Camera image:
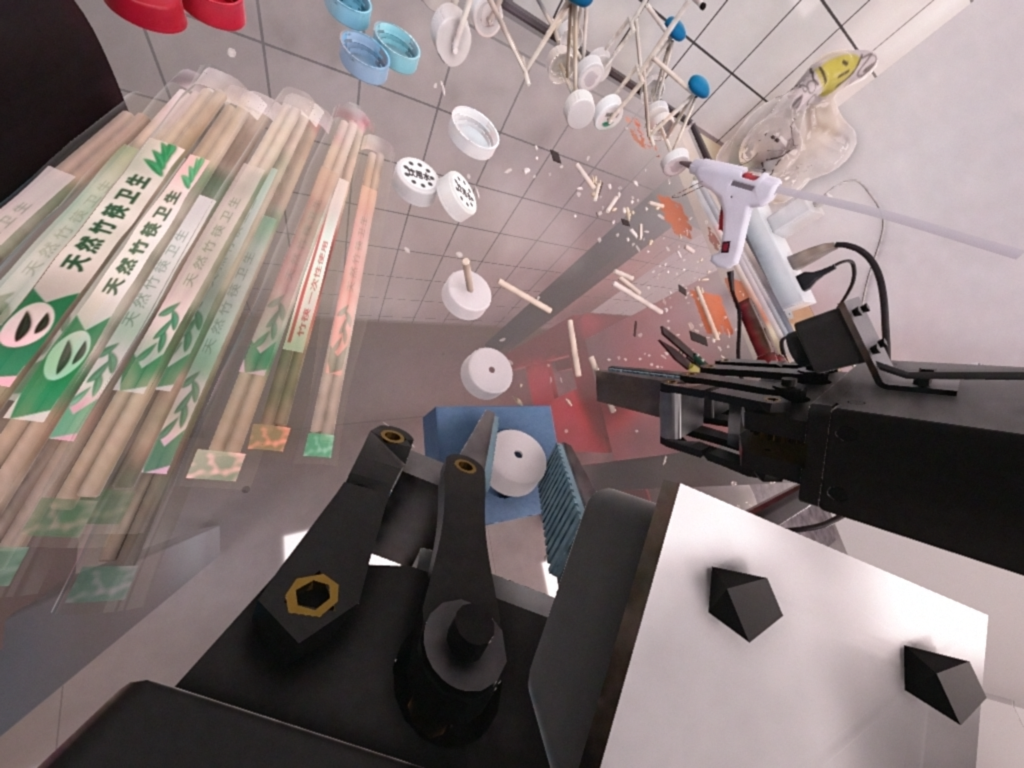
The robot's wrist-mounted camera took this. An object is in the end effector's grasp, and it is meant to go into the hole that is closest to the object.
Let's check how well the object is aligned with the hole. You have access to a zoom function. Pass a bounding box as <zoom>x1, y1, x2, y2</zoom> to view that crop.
<zoom>420, 410, 560, 550</zoom>
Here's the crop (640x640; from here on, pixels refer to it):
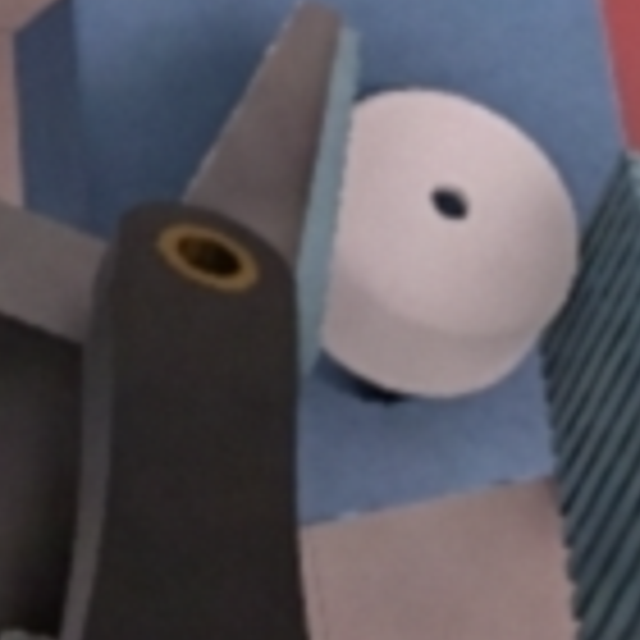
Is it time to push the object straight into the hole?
Not yet. Tilt the object's rear end 25° toward the bottom of the picture, pivoting on its leading end. Shift the object 2.6 mm toward the top of the picture and 2.5 mm to the far side. Then slide it straight in.
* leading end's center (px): (411, 261)
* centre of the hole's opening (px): (396, 239)
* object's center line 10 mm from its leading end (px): (445, 209)
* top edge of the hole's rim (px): (363, 86)
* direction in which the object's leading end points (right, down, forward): [-0.36, 0.69, 0.63]
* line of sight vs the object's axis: 38°
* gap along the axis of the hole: 6.6 mm
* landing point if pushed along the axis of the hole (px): (382, 267)
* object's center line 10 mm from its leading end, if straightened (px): (459, 250)
